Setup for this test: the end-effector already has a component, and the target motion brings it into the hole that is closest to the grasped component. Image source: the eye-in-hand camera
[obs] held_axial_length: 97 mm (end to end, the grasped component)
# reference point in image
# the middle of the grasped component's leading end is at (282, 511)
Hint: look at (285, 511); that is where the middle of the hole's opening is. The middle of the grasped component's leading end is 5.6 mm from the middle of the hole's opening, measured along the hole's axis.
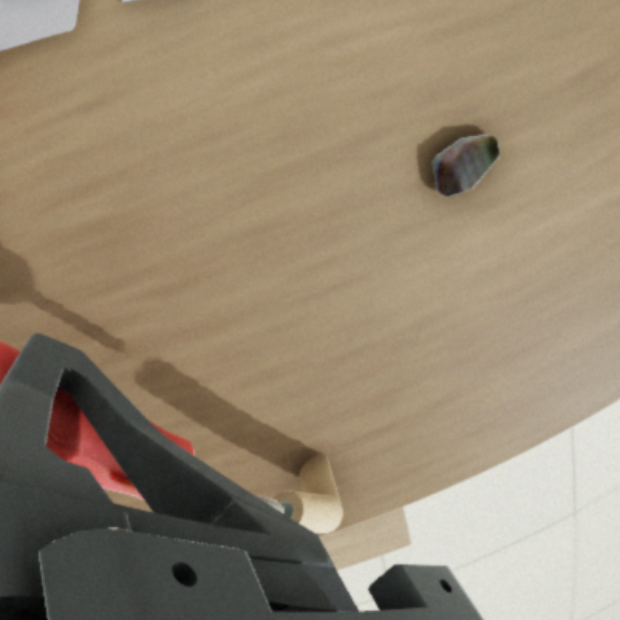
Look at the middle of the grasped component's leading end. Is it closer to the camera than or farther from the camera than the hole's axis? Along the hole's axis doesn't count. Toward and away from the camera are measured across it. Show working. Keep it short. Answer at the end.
Leading end at (282, 511), hole at (285, 511)
Gap along the axis ≈ 5.6 mm
Pushed straight in, it lands at (293, 512)
Its miss has a component of 8.2 px closer to the camera
Scale that way ≈ 2.92 px/mm
Offset = 8.2 / 2.92 = 2.8 mm
Final answer: closer

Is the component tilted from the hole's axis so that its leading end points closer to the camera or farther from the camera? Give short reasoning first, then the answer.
If it were straight, the component would be seen about 33° from end-on
It's seen about 54° from end-on
Its tail end leans 54 - 33 = 21° farther from the camera, so its leading end points closer to the camera
Final answer: closer

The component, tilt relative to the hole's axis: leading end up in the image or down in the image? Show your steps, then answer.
Leading end at (282, 511)
50 mm back along its center line: (127, 449)
If it were straight, that would be at (156, 497)
The difference has a component of 45.1 px up in the image
At about 4.21 px/mm, that's 45.1 / 4.21 = 10.7 mm
Its tail end leans asin(10.7 / 50) = 12° that way, so its leading end points down in the image
Final answer: down
